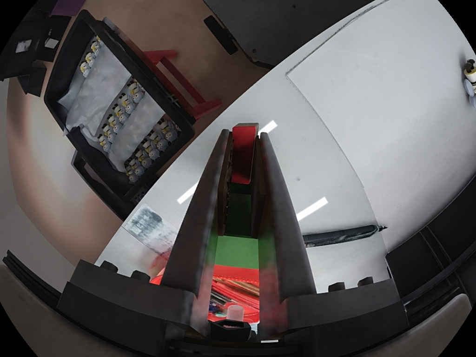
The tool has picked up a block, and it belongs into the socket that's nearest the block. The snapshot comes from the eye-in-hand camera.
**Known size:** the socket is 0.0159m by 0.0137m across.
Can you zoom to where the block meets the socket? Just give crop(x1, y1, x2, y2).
crop(190, 100, 300, 210)
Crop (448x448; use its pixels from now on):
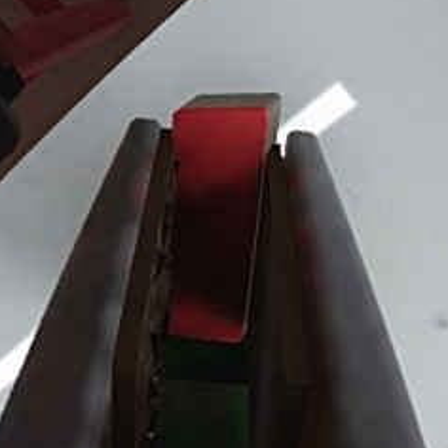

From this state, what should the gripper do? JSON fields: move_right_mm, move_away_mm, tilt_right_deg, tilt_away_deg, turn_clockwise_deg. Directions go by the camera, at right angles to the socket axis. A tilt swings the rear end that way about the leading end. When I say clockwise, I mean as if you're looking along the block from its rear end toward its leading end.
{"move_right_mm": 0.1, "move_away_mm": -0.2, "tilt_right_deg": 0, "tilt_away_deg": 0, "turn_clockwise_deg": -12}

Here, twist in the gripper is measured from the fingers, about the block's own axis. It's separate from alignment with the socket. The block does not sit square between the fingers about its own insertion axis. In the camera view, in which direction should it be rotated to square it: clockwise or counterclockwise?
Counterclockwise

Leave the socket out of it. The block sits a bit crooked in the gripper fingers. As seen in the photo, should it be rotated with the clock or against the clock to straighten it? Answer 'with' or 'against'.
against
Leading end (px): (210, 325)
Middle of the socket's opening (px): (209, 355)
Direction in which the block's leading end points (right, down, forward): [-0.05, 0.85, 0.52]
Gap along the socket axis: 5.1 mm
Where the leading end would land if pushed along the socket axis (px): (208, 354)
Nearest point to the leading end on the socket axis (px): (211, 326)
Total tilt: 0.5 degrees
